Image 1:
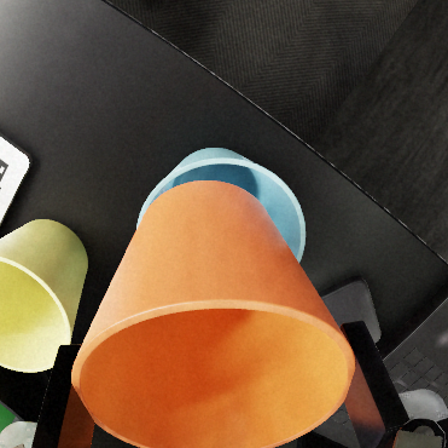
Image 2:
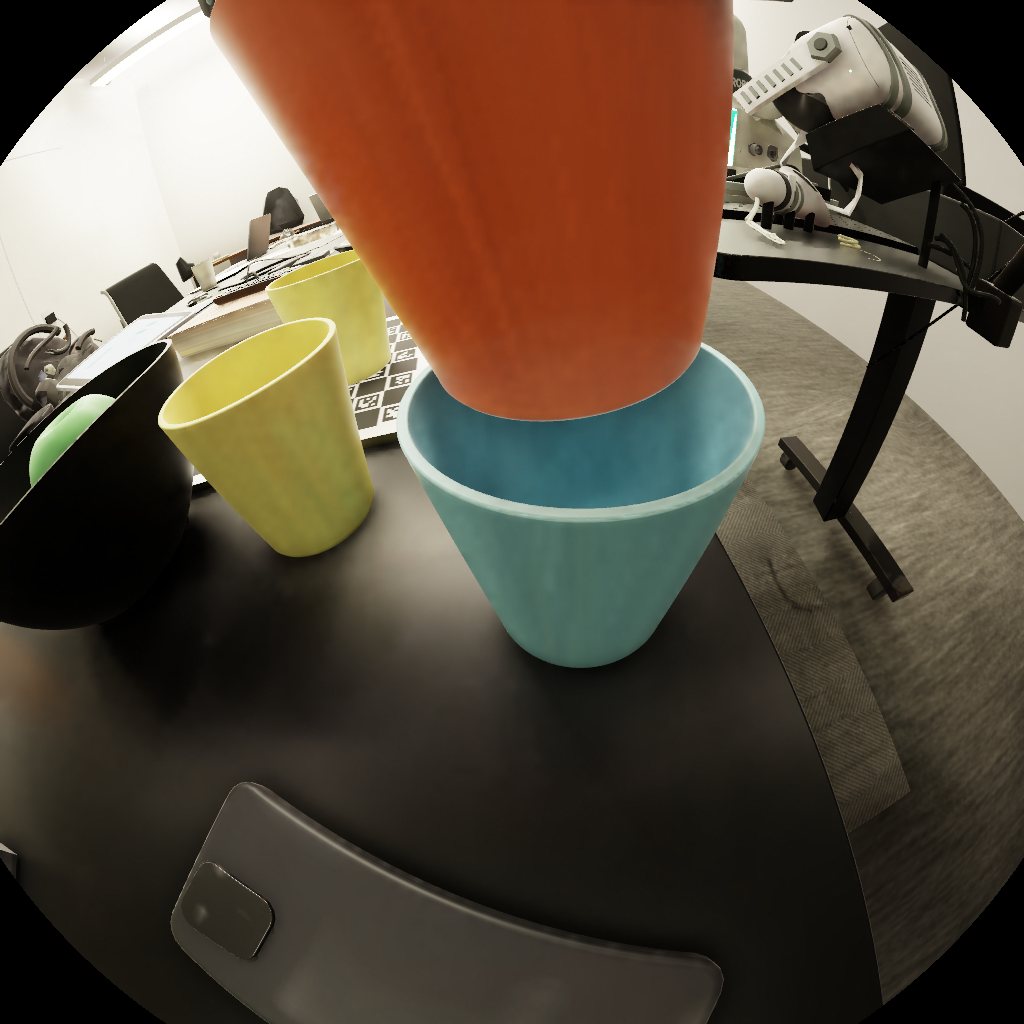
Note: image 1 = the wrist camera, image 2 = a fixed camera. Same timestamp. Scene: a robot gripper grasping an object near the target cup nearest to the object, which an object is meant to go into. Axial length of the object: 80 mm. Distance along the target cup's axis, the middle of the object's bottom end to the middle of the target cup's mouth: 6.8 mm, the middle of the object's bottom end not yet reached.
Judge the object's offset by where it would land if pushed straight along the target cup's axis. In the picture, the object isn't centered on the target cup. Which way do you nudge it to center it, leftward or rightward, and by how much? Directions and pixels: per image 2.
Rightward, 2.6 mm
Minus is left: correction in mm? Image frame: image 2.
2.6 mm
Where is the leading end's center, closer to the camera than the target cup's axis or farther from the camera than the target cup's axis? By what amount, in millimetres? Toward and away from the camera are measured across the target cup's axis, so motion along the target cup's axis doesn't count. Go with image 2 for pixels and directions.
8.4 mm farther
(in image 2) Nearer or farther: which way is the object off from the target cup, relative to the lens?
Farther
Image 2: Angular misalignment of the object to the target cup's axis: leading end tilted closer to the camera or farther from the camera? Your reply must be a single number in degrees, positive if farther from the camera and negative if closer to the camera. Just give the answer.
8
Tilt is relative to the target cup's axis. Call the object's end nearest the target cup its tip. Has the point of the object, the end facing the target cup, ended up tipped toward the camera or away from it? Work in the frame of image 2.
Away from it
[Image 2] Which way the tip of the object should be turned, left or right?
It should be turned to the left.
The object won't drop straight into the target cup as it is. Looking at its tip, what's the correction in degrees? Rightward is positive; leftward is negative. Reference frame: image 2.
-6°
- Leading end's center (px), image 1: [205, 239]
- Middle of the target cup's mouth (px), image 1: [222, 242]
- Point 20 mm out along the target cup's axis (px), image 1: [224, 263]
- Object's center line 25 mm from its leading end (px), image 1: [207, 276]
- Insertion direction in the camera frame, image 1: [-0.06, -0.27, 0.96]
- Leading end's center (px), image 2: [566, 336]
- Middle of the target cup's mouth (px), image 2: [580, 381]
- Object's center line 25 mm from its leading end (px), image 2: [543, 229]
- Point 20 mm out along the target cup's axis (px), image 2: [576, 290]
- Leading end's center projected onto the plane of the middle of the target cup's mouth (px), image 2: [567, 363]
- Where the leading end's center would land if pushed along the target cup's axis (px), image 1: [205, 233]
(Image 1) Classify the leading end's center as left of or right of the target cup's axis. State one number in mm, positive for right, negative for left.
-6.9
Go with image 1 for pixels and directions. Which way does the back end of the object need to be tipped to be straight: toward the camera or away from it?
The back end needs to be tipped toward the camera.
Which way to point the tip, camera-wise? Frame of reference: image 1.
Away from the camera.
